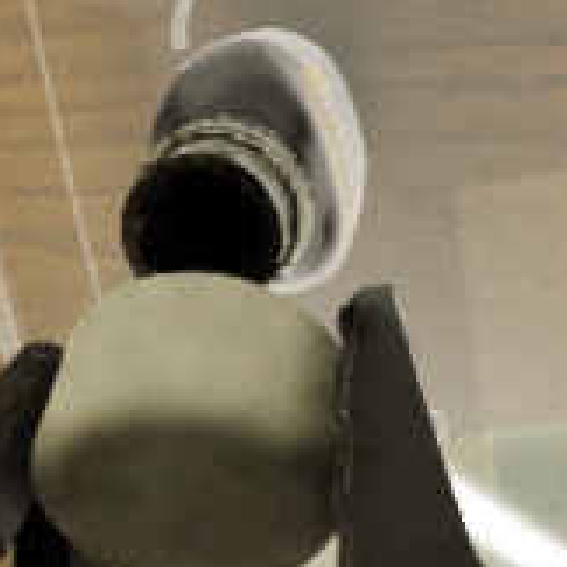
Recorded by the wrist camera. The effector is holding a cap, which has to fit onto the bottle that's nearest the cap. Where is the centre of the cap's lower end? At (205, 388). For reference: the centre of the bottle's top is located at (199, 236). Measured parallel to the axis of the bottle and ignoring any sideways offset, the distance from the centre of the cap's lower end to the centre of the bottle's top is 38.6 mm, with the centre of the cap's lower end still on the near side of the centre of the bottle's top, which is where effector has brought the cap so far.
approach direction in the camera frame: [0.19, -0.28, 0.94]
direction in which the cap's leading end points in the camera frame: [0.09, -0.55, 0.83]
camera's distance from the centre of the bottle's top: 12.3 cm
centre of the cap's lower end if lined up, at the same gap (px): (109, 336)
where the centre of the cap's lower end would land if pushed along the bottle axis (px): (267, 271)
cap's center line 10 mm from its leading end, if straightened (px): (180, 434)
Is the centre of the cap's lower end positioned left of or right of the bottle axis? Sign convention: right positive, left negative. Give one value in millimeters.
10.1
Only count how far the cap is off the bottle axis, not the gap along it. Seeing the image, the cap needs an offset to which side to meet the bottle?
The left
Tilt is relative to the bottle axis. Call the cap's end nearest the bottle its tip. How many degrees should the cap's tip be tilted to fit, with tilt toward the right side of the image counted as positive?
5°
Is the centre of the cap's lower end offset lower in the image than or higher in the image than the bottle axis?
lower
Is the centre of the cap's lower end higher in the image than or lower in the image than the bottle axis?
lower
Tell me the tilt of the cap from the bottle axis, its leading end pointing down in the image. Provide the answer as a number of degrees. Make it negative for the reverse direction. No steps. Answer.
-17
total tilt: 18°
